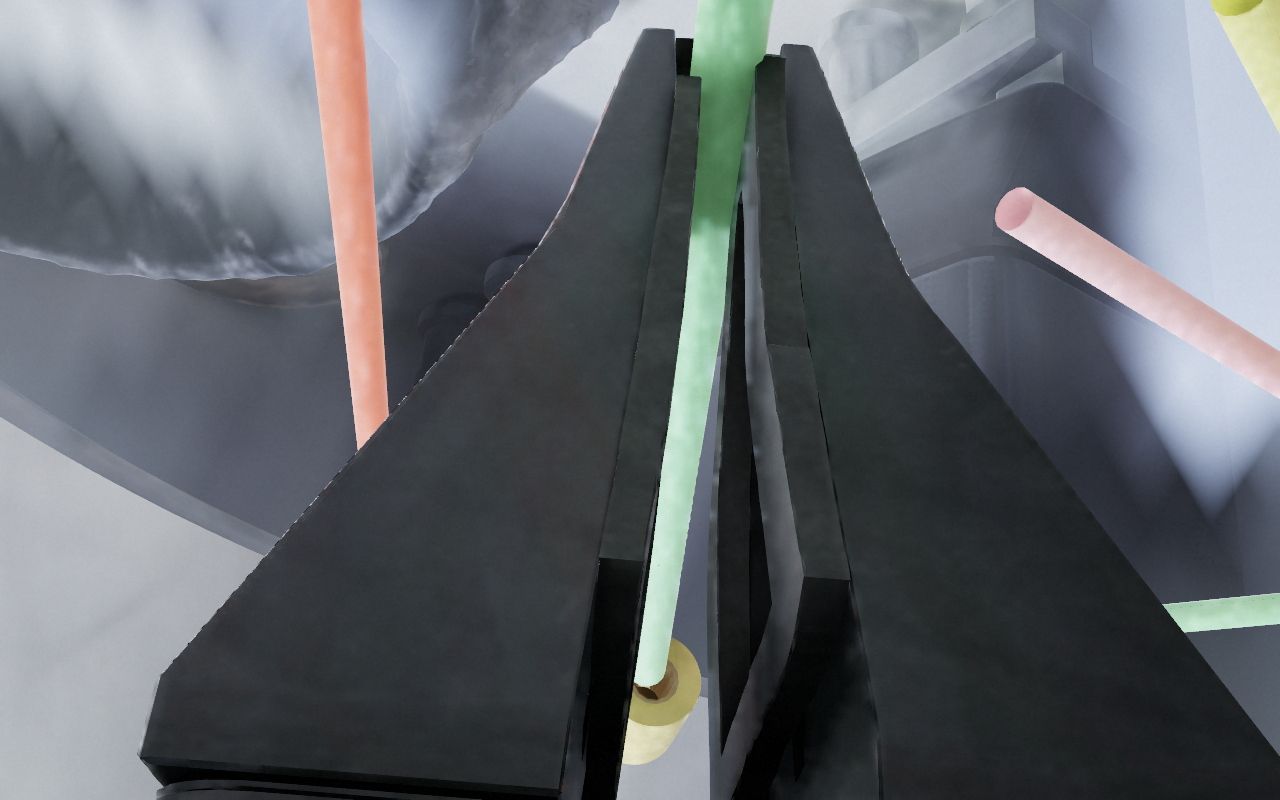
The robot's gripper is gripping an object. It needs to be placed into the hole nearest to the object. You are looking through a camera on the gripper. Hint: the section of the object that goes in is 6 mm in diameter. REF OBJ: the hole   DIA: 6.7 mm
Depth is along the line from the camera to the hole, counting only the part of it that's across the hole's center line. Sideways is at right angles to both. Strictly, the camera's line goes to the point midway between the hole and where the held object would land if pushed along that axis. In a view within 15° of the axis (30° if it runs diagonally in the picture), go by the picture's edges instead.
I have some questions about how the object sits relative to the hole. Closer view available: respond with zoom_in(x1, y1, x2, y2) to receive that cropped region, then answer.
zoom_in(570, 580, 730, 740)
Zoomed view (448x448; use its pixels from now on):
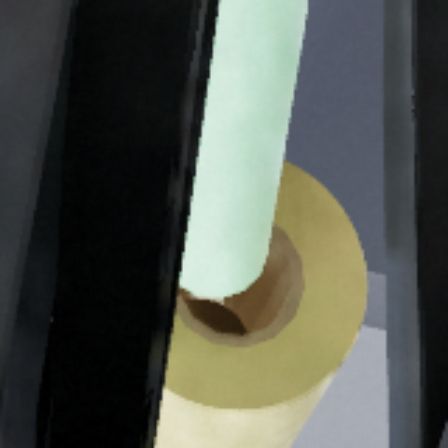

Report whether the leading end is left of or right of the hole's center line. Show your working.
Leading end at [214, 247], hole at [235, 277]
Gap along the axis ≈ 4.8 mm
Pushed straight in, it lands at [203, 270]
Its miss has a component of 31.8 px left
Scale that way ≈ 17.69 px/mm
Offset = 31.8 / 17.69 = 1.8 mm
Answer: left

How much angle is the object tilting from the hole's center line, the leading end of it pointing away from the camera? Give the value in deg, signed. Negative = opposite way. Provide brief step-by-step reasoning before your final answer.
Leading end at [214, 247]
20 mm back along its center line: [233, 101]
If it were straight, that would be at [263, 143]
The difference has a component of 25.4 px away from the camera
At about 18.47 px/mm, that's 25.4 / 18.47 = 1.4 mm
Its rear end leans asin(1.4 / 20) = 4° that way, so its leading end points towards the camera
Answer: -4

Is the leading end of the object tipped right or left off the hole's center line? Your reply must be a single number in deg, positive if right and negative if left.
7
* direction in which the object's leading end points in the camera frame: [-0.05, 0.53, 0.85]
